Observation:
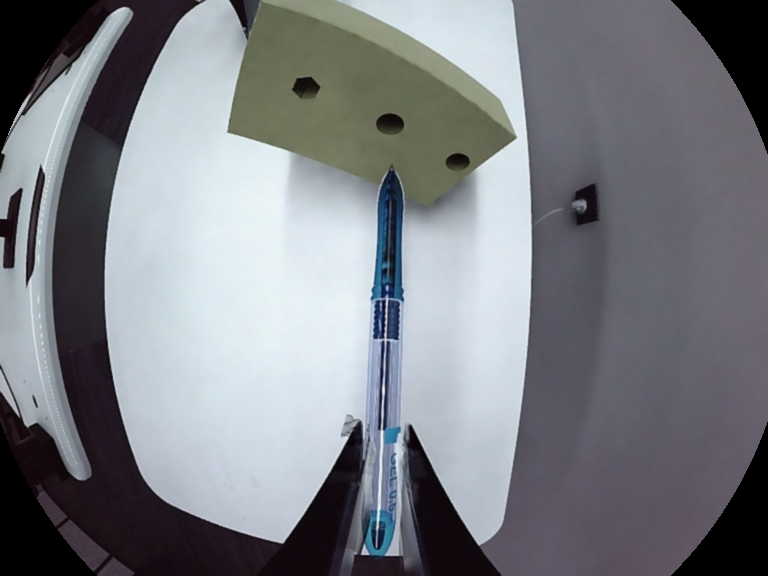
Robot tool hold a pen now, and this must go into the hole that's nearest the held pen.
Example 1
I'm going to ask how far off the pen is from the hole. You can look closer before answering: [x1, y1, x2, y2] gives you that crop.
[310, 80, 470, 240]
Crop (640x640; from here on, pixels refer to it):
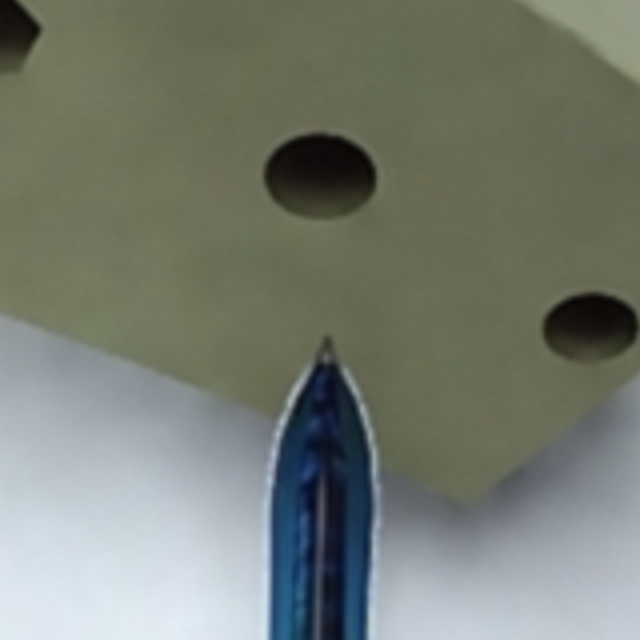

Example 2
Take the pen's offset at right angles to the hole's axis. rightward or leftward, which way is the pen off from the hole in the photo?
rightward

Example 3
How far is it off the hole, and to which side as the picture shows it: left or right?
1.6 mm to the right

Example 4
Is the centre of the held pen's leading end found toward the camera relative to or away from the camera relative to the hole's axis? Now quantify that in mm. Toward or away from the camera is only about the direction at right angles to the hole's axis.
away, 0.2 mm

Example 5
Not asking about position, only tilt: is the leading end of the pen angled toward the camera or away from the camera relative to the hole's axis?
toward

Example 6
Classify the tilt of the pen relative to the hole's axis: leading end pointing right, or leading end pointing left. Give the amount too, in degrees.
left, 0.5°
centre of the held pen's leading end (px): (327, 335)
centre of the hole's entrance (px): (320, 178)
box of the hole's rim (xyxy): [264, 133, 376, 220]
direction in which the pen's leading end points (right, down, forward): [0.04, -0.95, 0.31]
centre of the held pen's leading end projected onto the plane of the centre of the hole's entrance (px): (334, 179)
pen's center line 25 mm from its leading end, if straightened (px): (319, 534)
